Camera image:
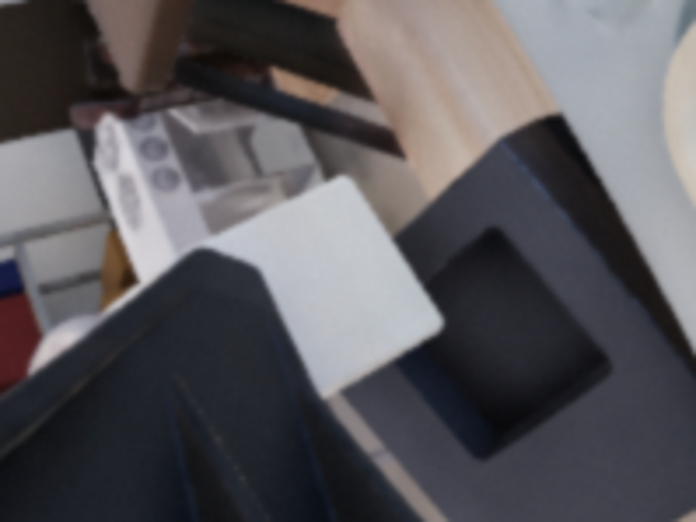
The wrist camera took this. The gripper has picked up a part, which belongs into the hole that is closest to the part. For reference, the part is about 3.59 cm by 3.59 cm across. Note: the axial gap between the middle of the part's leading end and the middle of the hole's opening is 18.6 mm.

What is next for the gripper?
Tilt the part's back end 3° down in the image, pivoting on its leading end. Turn it 7° counterclockwise, as seen from its back end. Shift the part 27.7 mm right and 14.6 mm down in the image. Then push it straight in.

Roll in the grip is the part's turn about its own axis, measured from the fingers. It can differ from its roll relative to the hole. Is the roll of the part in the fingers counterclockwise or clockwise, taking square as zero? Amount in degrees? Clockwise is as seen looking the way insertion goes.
clockwise, 7°

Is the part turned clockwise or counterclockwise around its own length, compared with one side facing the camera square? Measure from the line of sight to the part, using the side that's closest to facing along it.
counterclockwise
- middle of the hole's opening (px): (487, 350)
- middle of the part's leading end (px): (333, 291)
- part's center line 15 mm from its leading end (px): (296, 311)
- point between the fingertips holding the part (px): (164, 315)
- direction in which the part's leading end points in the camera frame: [0.50, -0.14, 0.86]
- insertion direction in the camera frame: [0.49, -0.19, 0.85]
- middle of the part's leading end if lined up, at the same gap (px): (457, 383)
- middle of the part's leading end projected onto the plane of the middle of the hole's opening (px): (371, 266)
